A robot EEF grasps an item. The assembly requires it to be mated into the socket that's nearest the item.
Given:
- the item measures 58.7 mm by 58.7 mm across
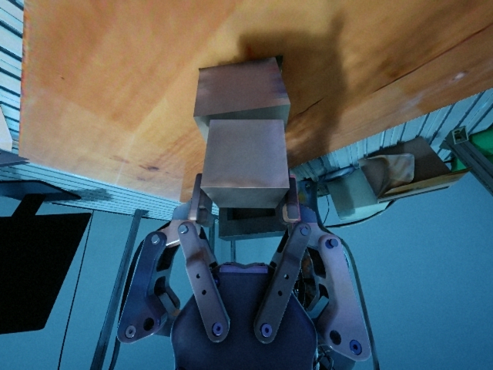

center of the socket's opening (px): [249, 195]
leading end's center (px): [247, 181]
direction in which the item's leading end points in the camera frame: [0.02, 0.37, 0.93]
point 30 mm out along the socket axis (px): [246, 185]
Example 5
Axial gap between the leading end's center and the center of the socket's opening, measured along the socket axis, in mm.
Hard to tell at this size: roughly 31 to 52 mm. A closer look would settle it.
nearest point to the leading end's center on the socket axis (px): [245, 181]
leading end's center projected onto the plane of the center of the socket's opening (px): [250, 195]
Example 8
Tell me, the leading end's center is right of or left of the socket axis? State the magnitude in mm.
right, 2 mm
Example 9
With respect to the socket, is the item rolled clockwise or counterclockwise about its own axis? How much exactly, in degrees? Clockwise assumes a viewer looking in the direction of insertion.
clockwise, 6°
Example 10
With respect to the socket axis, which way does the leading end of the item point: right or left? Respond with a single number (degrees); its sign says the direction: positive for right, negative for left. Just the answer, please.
-4
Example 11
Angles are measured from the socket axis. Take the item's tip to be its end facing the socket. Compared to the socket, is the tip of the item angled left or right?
Left.
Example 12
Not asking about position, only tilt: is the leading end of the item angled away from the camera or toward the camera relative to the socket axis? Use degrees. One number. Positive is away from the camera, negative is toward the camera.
6
